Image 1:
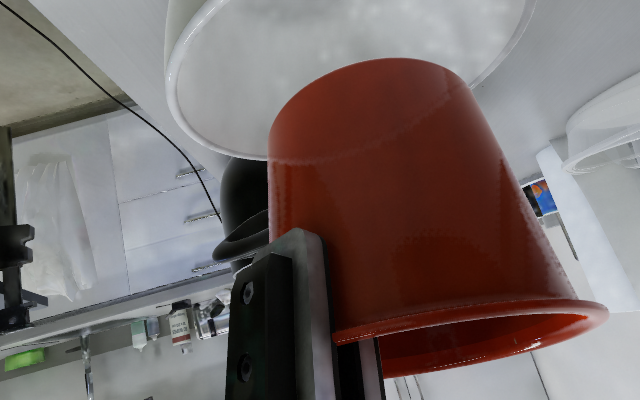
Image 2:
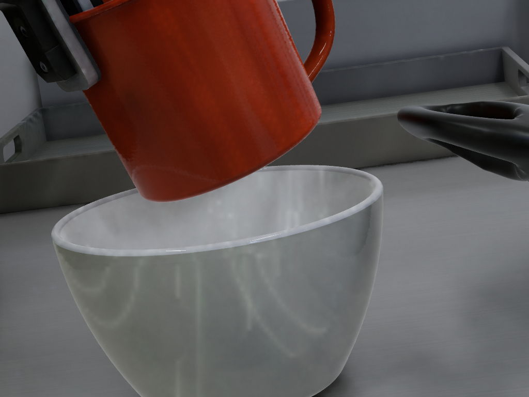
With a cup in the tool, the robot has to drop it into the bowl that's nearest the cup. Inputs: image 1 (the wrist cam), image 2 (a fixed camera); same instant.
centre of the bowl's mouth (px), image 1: (352, 86)
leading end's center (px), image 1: (369, 138)
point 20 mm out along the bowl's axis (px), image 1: (367, 134)
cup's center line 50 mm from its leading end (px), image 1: (398, 258)
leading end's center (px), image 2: (232, 154)
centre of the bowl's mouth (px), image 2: (216, 203)
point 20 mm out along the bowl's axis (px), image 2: (209, 154)
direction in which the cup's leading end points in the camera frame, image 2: [0.42, 0.86, 0.30]
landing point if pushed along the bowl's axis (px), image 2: (239, 199)
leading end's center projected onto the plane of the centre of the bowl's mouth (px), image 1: (356, 97)
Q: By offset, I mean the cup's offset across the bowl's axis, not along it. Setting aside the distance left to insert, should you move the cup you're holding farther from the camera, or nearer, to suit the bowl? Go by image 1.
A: Nearer
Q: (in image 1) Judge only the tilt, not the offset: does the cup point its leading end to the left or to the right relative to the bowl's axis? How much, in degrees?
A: right, 3°
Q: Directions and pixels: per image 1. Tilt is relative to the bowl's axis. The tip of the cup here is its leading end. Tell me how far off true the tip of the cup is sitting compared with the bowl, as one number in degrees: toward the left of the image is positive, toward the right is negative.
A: -3°
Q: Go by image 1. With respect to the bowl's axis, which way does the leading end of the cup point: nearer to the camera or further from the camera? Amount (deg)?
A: further, 18°
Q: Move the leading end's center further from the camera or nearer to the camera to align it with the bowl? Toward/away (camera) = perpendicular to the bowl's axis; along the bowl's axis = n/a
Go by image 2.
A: nearer
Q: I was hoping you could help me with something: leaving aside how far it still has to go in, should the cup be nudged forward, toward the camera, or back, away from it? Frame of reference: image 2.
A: forward
